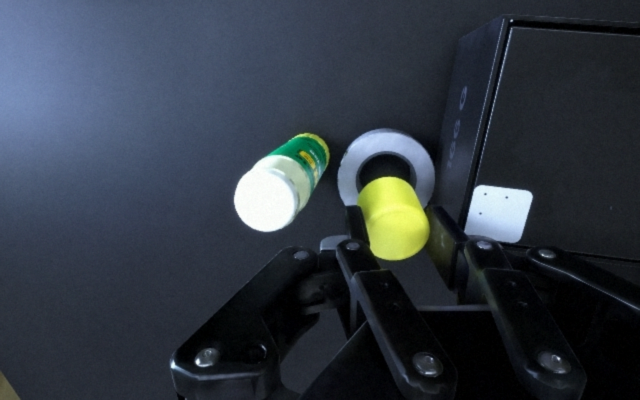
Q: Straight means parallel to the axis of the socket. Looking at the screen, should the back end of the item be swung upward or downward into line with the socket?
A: upward
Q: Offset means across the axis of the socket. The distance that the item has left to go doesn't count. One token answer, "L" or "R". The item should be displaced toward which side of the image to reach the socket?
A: R
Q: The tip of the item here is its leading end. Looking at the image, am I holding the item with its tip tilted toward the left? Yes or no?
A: Yes
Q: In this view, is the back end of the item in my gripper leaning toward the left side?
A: No
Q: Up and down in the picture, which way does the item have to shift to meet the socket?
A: Up
